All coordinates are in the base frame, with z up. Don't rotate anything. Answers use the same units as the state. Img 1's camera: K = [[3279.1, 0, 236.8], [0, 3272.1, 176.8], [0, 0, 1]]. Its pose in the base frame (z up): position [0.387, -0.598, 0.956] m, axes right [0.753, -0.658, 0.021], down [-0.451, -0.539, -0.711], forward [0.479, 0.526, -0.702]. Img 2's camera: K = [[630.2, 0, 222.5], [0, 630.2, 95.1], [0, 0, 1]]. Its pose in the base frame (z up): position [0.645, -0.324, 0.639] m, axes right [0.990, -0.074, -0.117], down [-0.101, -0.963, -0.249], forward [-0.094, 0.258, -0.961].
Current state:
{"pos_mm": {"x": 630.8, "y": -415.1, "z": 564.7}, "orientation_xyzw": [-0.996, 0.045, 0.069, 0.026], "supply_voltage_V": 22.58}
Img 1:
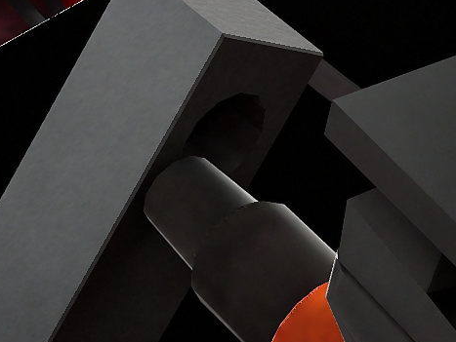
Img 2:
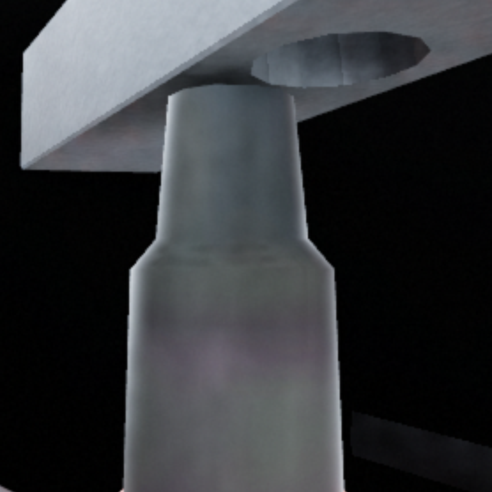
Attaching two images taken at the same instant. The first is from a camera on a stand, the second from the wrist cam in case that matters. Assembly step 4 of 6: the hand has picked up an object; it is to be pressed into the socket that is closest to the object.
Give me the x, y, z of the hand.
{"x": 630.8, "y": -415.1, "z": 564.7}
